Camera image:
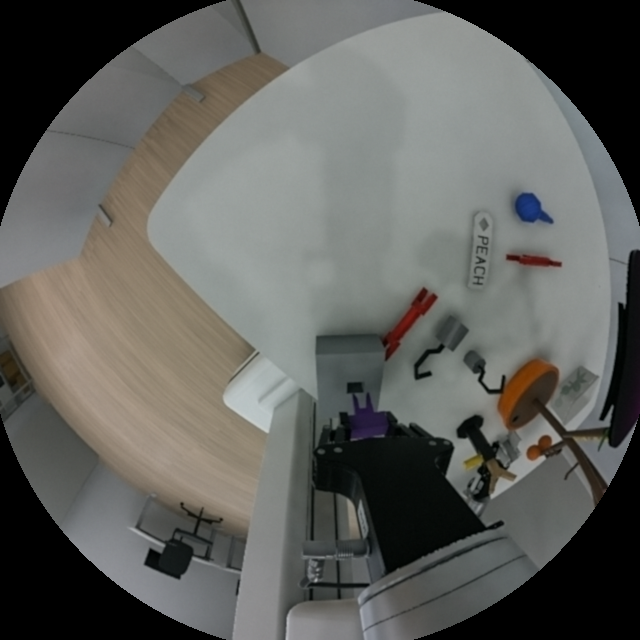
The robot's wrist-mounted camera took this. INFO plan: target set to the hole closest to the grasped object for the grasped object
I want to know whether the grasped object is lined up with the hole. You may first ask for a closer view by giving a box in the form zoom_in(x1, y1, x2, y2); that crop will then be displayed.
zoom_in(300, 350, 400, 450)
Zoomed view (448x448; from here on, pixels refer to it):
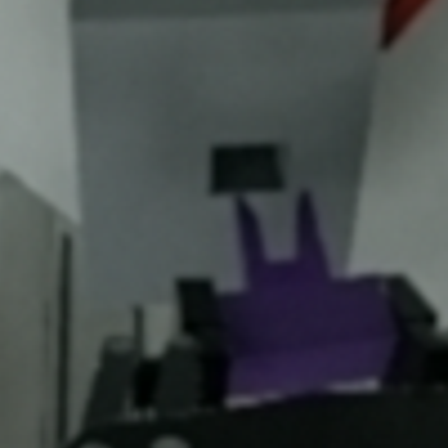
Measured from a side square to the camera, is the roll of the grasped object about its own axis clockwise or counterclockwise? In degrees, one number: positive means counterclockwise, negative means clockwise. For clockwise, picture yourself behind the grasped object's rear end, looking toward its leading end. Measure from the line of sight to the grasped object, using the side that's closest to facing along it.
-8
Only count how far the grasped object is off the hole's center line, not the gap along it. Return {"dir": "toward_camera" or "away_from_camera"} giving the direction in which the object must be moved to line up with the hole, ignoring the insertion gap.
{"dir": "toward_camera"}
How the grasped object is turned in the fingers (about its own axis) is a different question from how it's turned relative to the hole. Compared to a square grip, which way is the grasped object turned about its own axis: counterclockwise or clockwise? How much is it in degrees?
counterclockwise, 9°
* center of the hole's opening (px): (248, 169)
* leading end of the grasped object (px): (272, 214)
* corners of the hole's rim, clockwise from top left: (210, 145), (290, 141), (285, 191), (208, 196)
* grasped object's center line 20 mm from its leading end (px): (286, 280)
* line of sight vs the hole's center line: 40°
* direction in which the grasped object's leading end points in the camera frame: [0.00, -0.38, 0.93]
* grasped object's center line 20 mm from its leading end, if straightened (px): (286, 280)
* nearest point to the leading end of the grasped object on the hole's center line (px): (254, 194)
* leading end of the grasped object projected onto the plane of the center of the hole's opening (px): (266, 189)
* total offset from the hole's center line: 7 mm
